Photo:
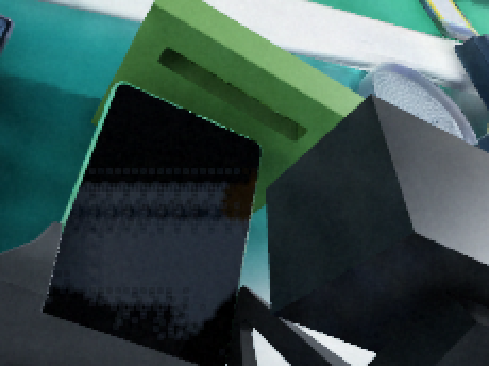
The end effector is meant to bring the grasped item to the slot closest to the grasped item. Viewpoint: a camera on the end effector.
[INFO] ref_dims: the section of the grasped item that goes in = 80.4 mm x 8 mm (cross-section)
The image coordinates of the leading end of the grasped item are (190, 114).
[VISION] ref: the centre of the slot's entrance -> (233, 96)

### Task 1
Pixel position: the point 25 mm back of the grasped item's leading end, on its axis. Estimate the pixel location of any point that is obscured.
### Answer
(178, 158)
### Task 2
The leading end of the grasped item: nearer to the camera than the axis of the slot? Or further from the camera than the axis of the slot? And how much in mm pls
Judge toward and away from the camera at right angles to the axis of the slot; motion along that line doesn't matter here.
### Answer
further, 3.0 mm
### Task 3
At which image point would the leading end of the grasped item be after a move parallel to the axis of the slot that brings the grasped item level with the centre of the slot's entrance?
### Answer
(199, 90)
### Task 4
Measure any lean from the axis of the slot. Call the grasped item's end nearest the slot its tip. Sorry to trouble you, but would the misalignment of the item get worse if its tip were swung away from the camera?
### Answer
No
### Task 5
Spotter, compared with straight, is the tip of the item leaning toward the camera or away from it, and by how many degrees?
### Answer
Toward the camera, 14°
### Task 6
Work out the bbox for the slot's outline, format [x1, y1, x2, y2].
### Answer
[156, 45, 309, 142]
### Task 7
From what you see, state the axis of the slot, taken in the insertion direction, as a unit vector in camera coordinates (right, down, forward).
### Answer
[0.32, -0.69, 0.65]
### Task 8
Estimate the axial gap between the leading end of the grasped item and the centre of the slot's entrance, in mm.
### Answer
19.2 mm
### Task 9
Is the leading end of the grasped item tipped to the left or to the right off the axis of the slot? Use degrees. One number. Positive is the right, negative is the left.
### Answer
-4
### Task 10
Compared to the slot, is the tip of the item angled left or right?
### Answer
Left.
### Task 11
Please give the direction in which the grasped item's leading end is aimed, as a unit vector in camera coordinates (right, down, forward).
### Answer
[0.27, -0.85, 0.46]
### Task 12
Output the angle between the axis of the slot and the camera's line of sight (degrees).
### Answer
40°
